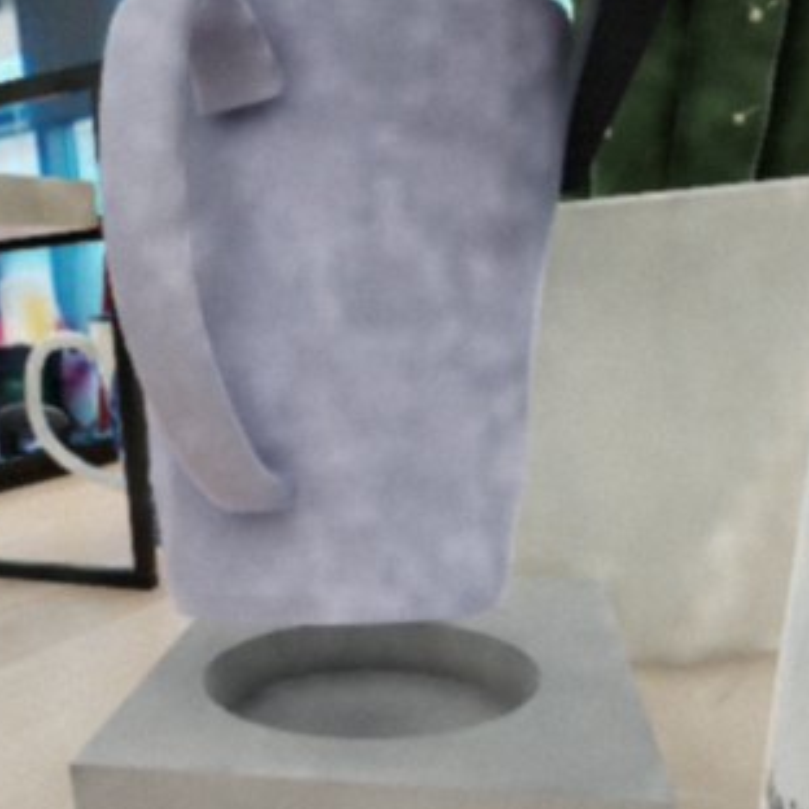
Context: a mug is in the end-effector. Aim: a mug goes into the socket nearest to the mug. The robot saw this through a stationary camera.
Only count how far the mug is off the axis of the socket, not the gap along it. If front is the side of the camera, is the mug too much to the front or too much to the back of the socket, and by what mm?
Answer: Too much to the front, 5 mm.
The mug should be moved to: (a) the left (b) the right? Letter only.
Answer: b
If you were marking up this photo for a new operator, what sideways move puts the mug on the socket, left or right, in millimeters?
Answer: Right, 7 mm
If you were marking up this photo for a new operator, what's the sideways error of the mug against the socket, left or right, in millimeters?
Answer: Left, 7 mm
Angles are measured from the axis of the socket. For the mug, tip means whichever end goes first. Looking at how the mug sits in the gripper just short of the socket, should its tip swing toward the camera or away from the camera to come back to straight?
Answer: Its tip should swing 11° away from the camera.
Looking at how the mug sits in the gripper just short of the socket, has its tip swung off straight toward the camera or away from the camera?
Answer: Its tip has swung 11° toward the camera.
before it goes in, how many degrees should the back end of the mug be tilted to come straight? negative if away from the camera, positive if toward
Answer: +11°
